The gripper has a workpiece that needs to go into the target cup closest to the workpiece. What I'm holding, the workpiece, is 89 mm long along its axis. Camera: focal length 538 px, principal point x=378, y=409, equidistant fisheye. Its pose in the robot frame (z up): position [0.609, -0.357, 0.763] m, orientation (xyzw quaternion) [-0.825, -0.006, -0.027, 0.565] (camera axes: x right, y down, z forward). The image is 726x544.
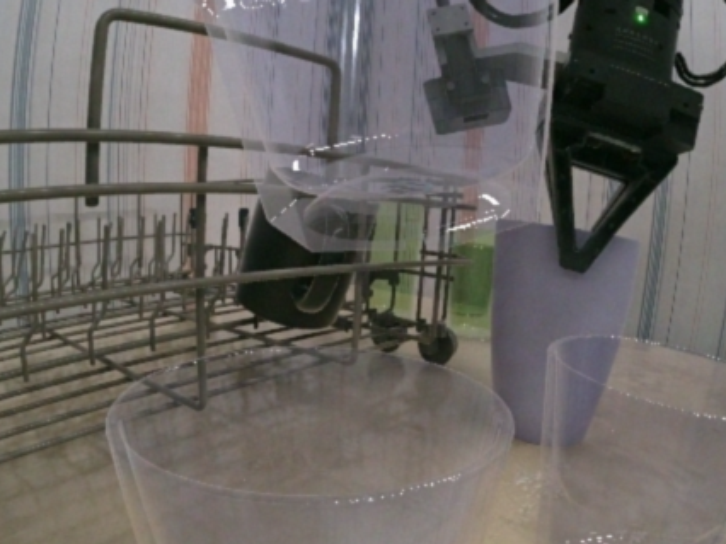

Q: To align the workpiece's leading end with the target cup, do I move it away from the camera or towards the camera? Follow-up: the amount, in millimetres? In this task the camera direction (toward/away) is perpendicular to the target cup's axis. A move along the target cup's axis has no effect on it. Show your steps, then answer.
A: Leading end at x=407, y=200, target cup at x=310, y=396
Gap along the axis ≈ 40.5 mm
Pushed straight in, it lands at x=397, y=368
Its miss has a component of 32.0 px away from the camera
Scale that way ≈ 1.39 px/mm
Offset = 32.0 / 1.39 = 23.0 mm
So: towards, 23.0 mm
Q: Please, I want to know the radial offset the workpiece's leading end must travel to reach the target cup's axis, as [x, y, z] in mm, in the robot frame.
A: [-19.1, -23.1, 0.0]
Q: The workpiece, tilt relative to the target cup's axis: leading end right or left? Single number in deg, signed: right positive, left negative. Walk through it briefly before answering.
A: Leading end at x=407, y=200
30 mm back along its center line: x=393, y=73
If it were straight, that would be at x=414, y=76
The difference has a component of 23.2 px left
At about 4.55 px/mm, that's 23.2 / 4.55 = 5.1 mm
Its top leans asin(5.1 / 30) = 10° that way, so its leading end points right
So: 10
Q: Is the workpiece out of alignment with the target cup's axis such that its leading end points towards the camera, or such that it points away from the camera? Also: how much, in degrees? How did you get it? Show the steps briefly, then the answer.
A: If it were straight, the workpiece would be seen about 91° from end-on
It's seen about 72° from end-on
Its top leans 91 - 72 = 19° towards the camera, so its leading end points away from the camera
So: away, 19°
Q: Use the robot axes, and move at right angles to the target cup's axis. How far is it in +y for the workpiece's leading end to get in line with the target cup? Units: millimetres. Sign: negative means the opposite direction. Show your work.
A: Move right ≈ -19.2 mm, along [1.00, 0.00, 0.00]
Move away from the camera ≈ -23.0 mm, along [0.00, 1.00, 0.00]
y: -19.2 × 0.0 + -23.0 × 1.0 = -23.0 mm
So: -23.0
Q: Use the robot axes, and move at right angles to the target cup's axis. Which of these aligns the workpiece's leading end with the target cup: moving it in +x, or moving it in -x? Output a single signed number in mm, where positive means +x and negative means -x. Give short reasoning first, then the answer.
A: Move right ≈ -19.2 mm, along [1.00, 0.00, 0.00]
Move away from the camera ≈ -23.0 mm, along [0.00, 1.00, 0.00]
x: -19.2 × 1.0 + -23.0 × 0.0 = -19.2 mm
So: -19.2
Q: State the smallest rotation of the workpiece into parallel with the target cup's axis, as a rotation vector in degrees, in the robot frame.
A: [-18, 10, 0]
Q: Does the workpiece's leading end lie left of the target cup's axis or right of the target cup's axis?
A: right
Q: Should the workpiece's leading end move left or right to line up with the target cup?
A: left
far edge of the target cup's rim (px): x=323, y=348
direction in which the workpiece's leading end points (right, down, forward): [0.11, 0.76, 0.63]
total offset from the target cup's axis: 30.0 mm
